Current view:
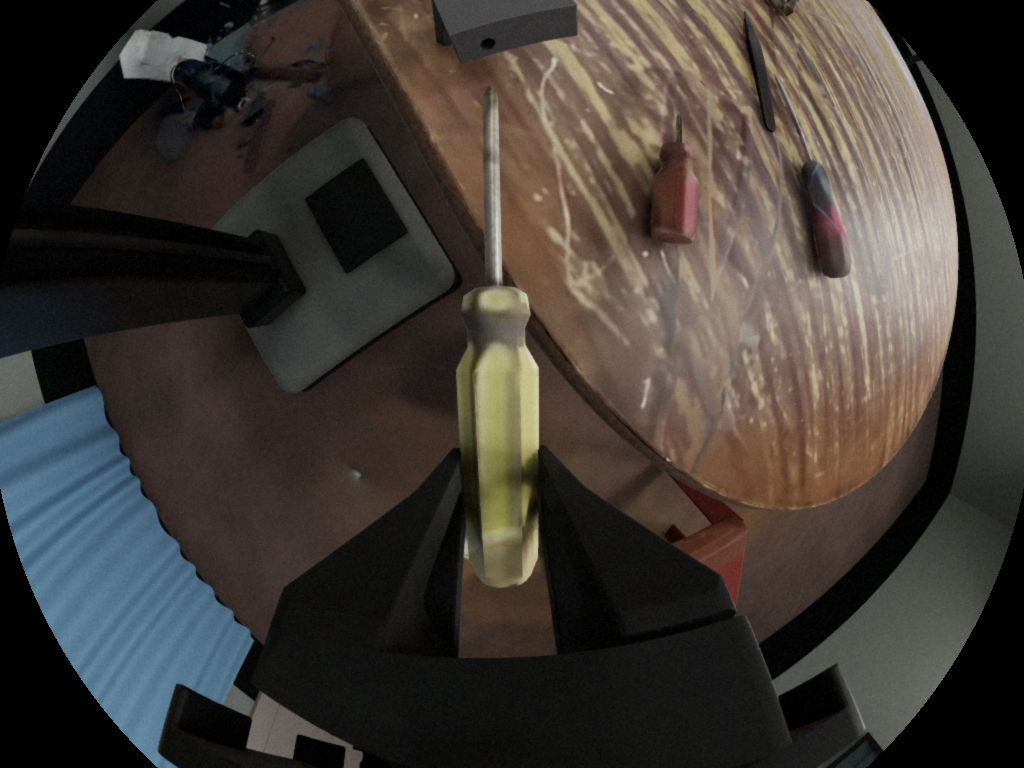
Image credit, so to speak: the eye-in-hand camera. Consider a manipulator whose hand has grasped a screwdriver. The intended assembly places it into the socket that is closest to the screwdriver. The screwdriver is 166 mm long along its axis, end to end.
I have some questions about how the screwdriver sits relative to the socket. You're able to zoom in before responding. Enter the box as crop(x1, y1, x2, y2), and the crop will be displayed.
crop(420, 30, 550, 160)
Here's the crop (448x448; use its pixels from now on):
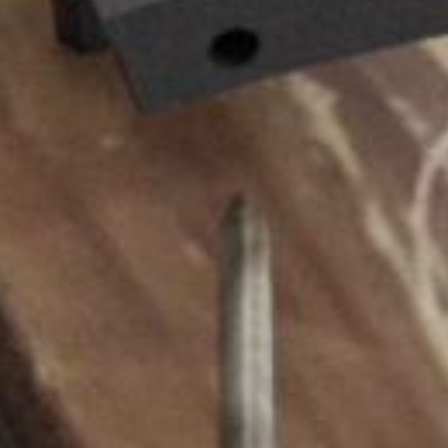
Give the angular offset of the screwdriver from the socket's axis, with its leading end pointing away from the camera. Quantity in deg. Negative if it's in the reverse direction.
-8
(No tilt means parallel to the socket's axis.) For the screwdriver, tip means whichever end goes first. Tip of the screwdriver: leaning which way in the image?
Right
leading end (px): (242, 194)
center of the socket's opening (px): (234, 48)
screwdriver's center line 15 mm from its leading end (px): (243, 316)
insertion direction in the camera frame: [-0.28, -0.96, 0.04]
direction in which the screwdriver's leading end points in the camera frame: [-0.02, -0.99, -0.17]
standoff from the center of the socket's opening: 26 mm
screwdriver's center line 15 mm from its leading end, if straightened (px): (285, 291)
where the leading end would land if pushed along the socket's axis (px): (181, 64)
